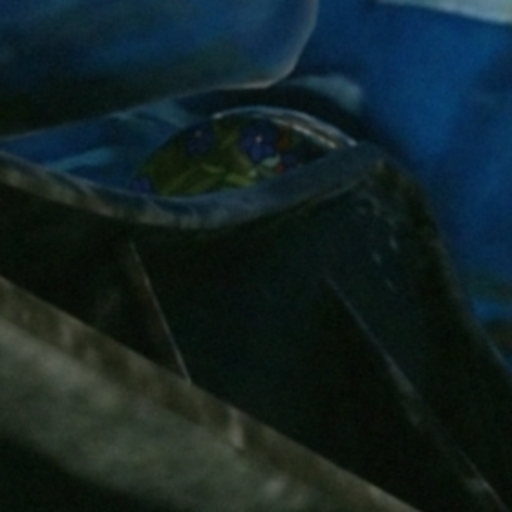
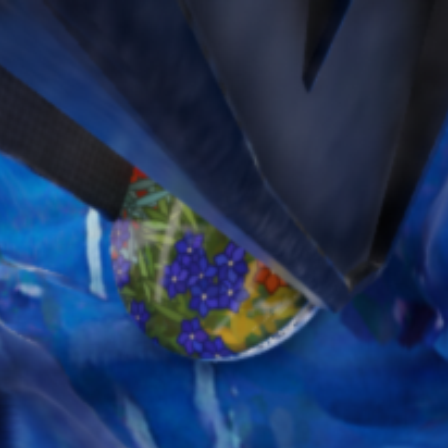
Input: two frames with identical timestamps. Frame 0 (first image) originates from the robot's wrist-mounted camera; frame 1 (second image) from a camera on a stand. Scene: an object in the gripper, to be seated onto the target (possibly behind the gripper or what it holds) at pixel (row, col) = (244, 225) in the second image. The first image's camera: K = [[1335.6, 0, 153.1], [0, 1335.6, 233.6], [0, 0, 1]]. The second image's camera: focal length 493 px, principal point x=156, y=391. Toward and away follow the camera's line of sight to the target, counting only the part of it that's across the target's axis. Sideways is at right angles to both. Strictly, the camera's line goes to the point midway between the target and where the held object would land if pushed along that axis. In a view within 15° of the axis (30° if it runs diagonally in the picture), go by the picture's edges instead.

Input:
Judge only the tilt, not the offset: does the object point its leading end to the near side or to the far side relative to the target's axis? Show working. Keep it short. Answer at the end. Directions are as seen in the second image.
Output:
Leading end at x=212, y=228
10 mm back along its center line: x=176, y=213
If it were straight, that would be at x=184, y=198
The difference has a component of 3.8 px to the near side
At about 5.09 px/mm, that's 3.8 / 5.09 = 0.7 mm
Its rear end leans asin(0.7 / 10) = 4° that way, so its leading end points to the far side
Answer: Far side
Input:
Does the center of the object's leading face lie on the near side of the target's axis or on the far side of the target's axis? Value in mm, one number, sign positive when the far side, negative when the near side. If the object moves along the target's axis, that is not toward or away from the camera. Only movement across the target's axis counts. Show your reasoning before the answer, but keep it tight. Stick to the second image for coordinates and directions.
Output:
The second image: leading end at x=212, y=228, target at x=225, y=244
The first image: leading end at x=245, y=275, target at x=266, y=256
Let g be the gap along the axis, d the offset away from the second image's camera, and s the offset to the right in the second image
s ≈ 0.4 mm
In the second image it looks 3.3 mm out along the axis: 0.58 g + 0.81 d = 3.3
In the first image it looks 3.8 mm out along the axis: 0.5 g - 0.8 d + 0.34 s = 3.8
Solving: g = 6.5 mm, d = -0.5 mm
Answer: -0.5
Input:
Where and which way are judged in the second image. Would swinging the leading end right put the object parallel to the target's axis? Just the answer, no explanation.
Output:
No
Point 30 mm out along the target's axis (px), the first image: x=169, y=336
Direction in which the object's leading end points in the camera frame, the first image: [0.58, -0.09, 0.81]
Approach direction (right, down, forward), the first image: [0.46, -0.31, 0.83]
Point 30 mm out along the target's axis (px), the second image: x=129, y=144
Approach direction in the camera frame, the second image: [0.52, 0.18, 0.83]
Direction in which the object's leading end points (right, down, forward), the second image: [0.63, -0.04, 0.77]
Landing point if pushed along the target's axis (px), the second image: x=228, y=244
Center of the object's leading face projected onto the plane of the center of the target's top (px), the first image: x=263, y=259
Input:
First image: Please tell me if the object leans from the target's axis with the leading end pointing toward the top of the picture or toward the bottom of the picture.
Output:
Down
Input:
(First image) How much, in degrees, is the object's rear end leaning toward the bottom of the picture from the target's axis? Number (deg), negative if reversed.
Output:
-14
